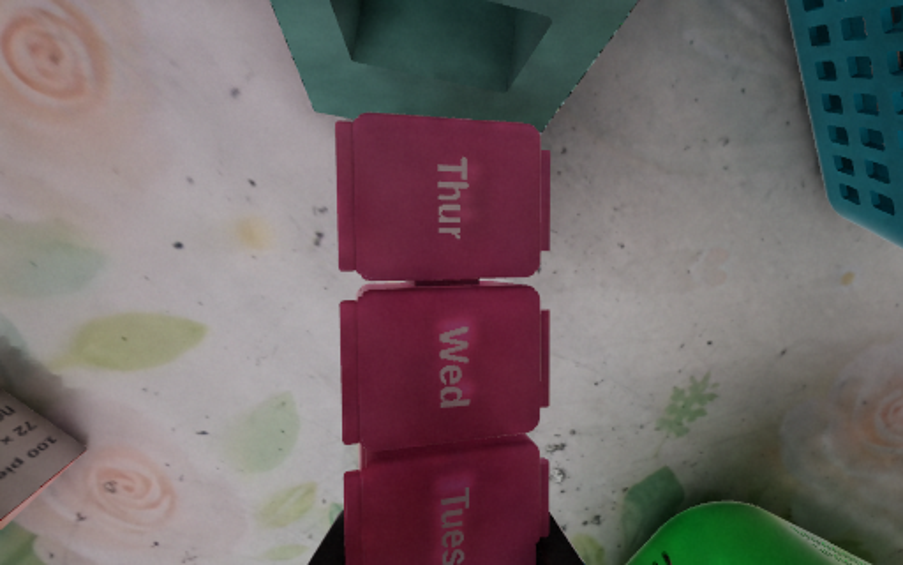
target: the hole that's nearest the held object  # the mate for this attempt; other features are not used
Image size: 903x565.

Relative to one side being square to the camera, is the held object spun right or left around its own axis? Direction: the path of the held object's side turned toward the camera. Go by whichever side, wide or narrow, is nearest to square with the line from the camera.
right
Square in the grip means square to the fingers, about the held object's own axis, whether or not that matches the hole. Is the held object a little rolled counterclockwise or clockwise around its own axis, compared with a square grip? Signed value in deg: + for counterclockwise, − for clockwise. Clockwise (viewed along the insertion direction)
-12
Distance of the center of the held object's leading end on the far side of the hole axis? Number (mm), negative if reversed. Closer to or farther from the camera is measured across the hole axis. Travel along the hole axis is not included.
4.4
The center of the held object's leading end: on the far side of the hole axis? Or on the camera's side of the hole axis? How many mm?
far side, 4.4 mm
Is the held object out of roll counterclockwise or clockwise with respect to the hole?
clockwise
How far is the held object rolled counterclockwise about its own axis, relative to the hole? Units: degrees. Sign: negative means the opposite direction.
-7
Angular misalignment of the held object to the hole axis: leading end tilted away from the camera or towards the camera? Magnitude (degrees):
towards, 9 deg
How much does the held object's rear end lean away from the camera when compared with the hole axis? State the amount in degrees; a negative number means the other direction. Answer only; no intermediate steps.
9
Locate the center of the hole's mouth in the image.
x=433, y=40
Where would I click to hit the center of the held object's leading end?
x=439, y=136
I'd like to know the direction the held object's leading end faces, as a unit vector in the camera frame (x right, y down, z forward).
[-0.01, -1.00, -0.05]
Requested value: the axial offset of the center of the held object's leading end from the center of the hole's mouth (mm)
16.4 mm
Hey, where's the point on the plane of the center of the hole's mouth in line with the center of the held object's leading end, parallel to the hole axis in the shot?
x=450, y=59
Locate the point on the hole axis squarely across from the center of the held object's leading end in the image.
x=420, y=121
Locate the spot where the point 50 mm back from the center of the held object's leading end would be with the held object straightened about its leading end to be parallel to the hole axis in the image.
x=399, y=396
